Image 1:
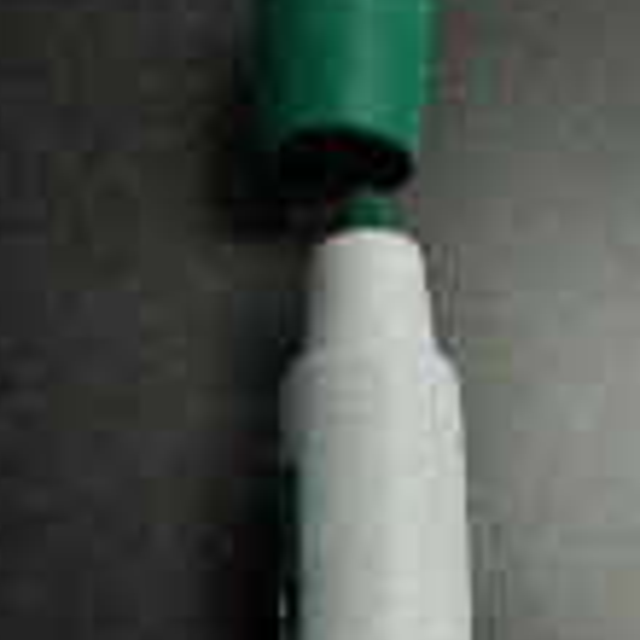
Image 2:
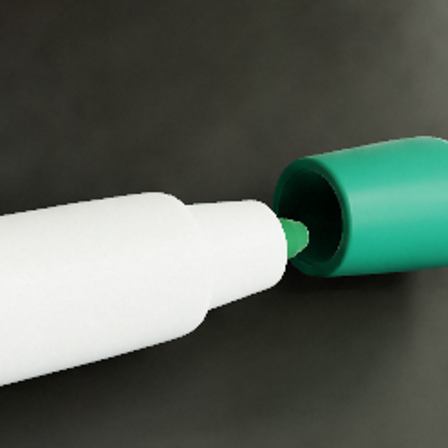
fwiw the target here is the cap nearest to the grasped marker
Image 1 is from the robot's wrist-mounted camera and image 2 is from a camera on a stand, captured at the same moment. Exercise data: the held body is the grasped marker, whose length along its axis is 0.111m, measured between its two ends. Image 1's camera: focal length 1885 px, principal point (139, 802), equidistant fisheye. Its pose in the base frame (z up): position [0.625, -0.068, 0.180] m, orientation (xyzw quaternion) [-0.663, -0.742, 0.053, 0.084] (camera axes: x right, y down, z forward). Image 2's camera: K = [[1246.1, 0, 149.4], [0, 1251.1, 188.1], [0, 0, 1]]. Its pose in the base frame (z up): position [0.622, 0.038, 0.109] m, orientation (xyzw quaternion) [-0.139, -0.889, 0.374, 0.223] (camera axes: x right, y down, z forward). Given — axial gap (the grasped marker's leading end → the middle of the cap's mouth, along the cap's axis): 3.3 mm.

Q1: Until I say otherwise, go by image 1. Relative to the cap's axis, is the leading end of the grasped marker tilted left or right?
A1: left
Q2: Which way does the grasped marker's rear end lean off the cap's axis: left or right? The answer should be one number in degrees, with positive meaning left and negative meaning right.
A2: -5.4
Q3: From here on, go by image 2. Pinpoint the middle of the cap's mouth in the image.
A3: (308, 218)
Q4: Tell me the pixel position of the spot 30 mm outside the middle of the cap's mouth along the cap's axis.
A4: (106, 243)
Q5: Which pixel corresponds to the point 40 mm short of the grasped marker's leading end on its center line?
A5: (29, 293)
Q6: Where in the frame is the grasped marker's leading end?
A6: (301, 234)
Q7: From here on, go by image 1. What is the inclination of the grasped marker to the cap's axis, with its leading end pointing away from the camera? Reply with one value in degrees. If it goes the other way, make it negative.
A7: 0.4
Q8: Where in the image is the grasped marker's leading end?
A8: (363, 194)
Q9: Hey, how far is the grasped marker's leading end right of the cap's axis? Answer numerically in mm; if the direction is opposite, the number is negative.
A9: 3.2
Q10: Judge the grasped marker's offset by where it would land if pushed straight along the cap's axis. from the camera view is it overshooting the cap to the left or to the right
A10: to the right
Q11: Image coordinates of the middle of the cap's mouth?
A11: (334, 165)
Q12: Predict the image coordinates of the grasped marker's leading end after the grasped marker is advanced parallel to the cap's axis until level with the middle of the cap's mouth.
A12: (365, 167)
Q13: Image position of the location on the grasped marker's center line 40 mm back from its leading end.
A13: (374, 559)
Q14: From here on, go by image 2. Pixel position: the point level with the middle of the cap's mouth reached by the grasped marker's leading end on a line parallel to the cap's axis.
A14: (322, 232)
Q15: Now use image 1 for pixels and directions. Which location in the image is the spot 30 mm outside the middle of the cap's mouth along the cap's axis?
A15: (312, 428)
